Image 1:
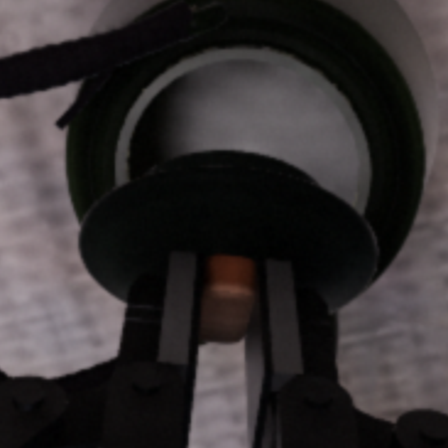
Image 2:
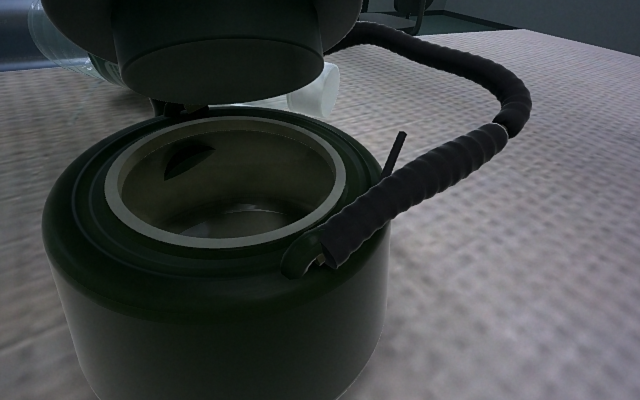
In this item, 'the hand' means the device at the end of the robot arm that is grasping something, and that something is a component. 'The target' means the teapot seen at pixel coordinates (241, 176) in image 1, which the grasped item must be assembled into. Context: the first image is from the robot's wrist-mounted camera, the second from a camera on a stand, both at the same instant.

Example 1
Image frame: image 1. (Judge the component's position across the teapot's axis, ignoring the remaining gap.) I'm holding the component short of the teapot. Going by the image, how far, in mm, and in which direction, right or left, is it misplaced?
1.0 mm, left

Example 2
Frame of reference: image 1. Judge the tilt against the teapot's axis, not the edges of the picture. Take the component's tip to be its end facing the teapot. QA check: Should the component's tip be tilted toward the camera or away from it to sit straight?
The tip should be tilted 36° away from the camera.

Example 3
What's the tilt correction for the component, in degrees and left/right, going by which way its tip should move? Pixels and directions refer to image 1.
7° right

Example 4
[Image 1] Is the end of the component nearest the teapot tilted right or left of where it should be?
left
